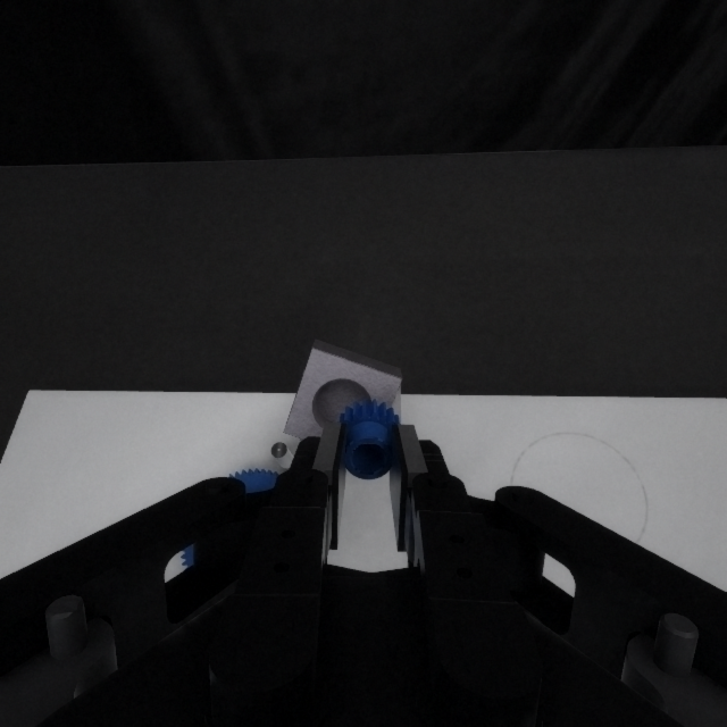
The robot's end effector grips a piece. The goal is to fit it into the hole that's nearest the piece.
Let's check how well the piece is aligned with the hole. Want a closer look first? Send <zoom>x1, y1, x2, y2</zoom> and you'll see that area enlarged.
<zoom>280, 330, 460, 510</zoom>
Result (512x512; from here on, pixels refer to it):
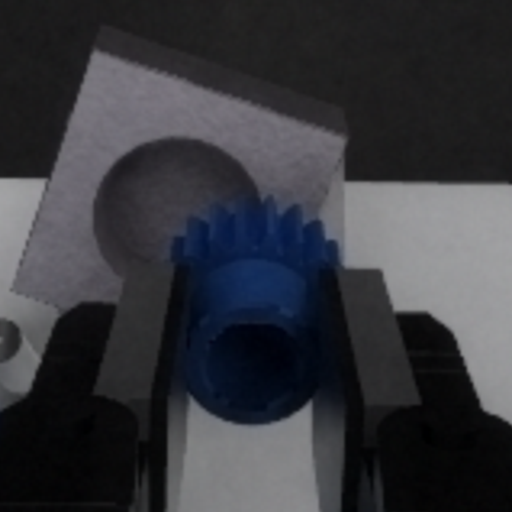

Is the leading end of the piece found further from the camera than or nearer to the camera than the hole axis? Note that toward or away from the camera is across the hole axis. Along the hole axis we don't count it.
Nearer

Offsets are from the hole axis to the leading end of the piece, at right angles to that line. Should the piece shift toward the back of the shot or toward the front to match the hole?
Toward the back

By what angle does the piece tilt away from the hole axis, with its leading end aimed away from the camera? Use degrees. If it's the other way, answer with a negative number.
-6

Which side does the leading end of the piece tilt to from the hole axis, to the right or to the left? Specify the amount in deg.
0°
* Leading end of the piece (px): (253, 277)
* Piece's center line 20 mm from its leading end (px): (253, 364)
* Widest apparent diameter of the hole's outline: 172 px
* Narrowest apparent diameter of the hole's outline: 162 px
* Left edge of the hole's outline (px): (92, 215)
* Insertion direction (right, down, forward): [0.00, -0.25, 0.97]
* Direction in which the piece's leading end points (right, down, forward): [0.01, -0.35, 0.94]
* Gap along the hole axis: 21.7 mm
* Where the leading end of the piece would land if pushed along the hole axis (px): (251, 217)
